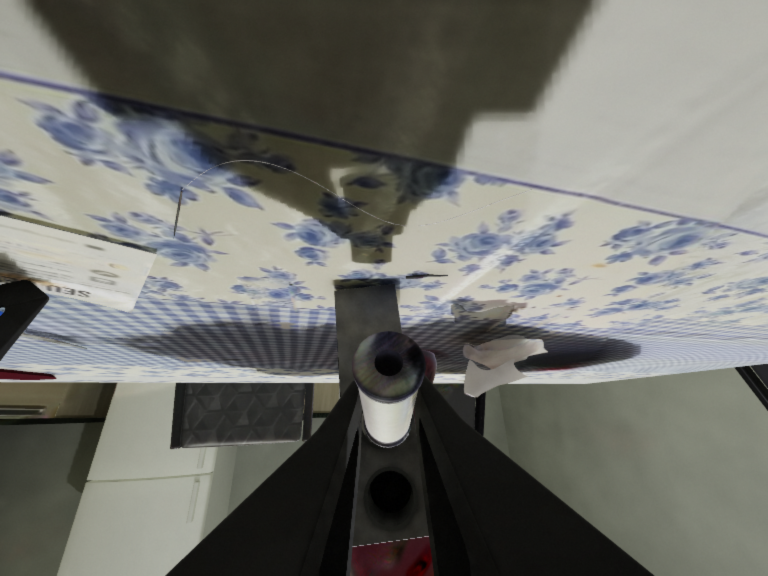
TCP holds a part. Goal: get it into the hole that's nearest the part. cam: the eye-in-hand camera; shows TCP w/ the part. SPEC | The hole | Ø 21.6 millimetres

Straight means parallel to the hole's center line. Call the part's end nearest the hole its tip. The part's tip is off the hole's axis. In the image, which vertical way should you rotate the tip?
Up

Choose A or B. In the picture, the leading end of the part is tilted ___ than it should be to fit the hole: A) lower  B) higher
A

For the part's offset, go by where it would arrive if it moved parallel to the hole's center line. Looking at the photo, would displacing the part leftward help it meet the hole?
Yes
